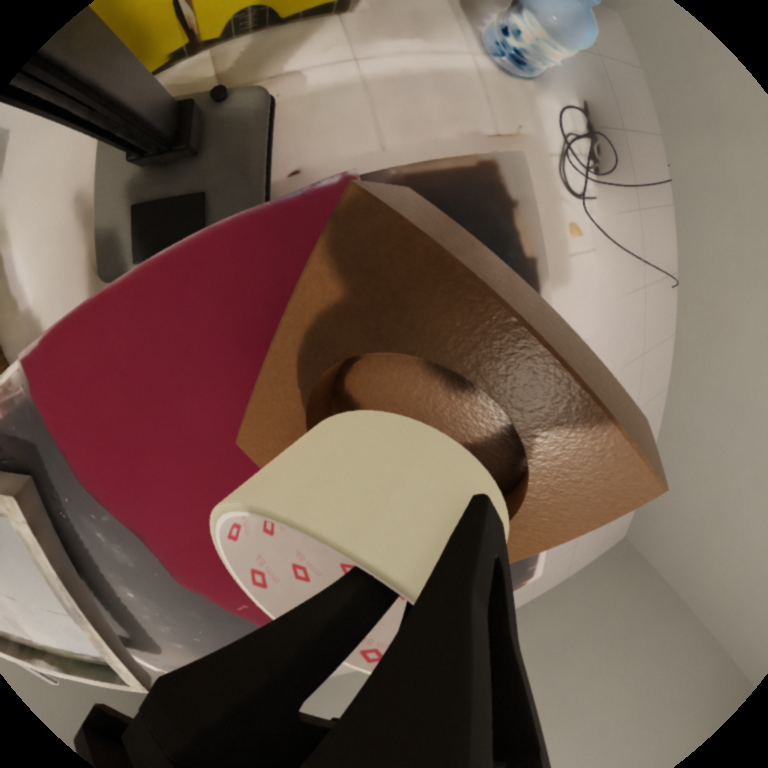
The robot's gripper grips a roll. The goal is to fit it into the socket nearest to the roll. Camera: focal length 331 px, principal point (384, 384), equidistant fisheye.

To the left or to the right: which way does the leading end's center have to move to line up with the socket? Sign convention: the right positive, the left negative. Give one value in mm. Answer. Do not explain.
-5.1
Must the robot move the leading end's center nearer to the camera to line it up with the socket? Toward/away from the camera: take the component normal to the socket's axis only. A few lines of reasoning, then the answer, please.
Leading end at (392, 513), socket at (405, 466)
Gap along the axis ≈ 13.1 mm
Pushed straight in, it lands at (406, 489)
Its miss has a component of 19.6 px further from the camera
Scale that way ≈ 1.67 px/mm
Offset = 19.6 / 1.67 = 11.7 mm
Final answer: yes
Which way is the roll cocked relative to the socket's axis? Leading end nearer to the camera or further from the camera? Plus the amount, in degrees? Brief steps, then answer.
Leading end at (392, 513)
20 mm back along its center line: (367, 551)
If it were straight, that would be at (366, 554)
The difference has a component of 2.8 px nearer to the camera
At about 1.26 px/mm, that's 2.8 / 1.26 = 2.2 mm
Its tail end leans asin(2.2 / 20) = 6° that way, so its leading end points further from the camera
Final answer: 6° further
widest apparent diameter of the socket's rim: 239 px
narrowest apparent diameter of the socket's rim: 168 px
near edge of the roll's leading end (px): (443, 432)
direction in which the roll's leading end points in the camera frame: [0.42, -0.36, 0.83]
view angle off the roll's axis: 50°
